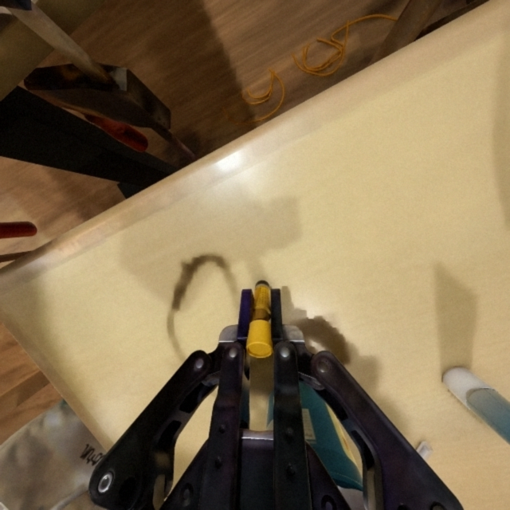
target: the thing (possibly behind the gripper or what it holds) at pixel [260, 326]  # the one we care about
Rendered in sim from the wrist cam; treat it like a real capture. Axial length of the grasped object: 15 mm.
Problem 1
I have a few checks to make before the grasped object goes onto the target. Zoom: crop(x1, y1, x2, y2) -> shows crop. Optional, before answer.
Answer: crop(210, 280, 310, 380)
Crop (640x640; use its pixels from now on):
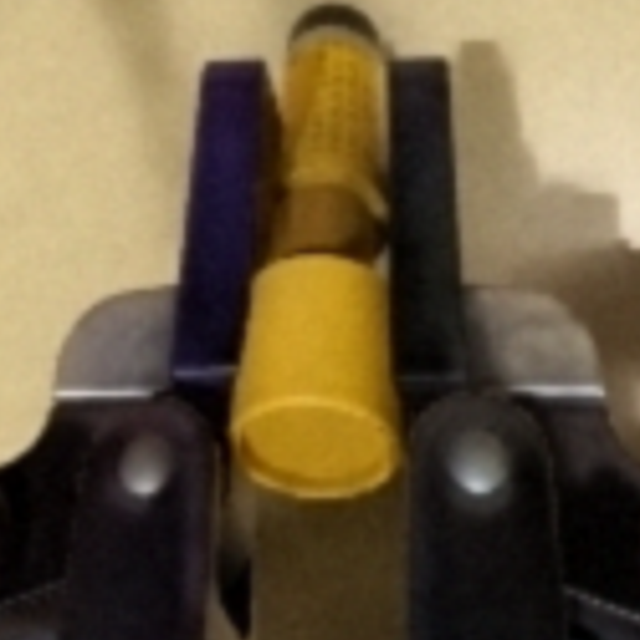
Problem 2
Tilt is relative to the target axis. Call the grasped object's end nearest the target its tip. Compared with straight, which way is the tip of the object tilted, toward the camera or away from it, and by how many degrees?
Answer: Toward the camera, 18°
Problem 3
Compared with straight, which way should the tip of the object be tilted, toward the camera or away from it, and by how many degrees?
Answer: Away from the camera, 18°
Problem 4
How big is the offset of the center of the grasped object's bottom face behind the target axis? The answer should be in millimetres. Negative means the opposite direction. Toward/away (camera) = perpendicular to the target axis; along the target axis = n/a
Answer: -2
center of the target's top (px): [320, 296]
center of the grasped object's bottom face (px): [322, 302]
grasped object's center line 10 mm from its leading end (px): [317, 396]
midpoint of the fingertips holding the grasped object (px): [332, 107]
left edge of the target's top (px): [264, 291]
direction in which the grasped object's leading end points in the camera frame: [0.07, -0.52, 0.85]
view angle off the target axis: 35°
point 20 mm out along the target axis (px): [312, 438]
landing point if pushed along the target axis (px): [323, 282]
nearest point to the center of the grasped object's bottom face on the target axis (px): [319, 317]
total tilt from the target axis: 18°
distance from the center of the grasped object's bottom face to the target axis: 2 mm
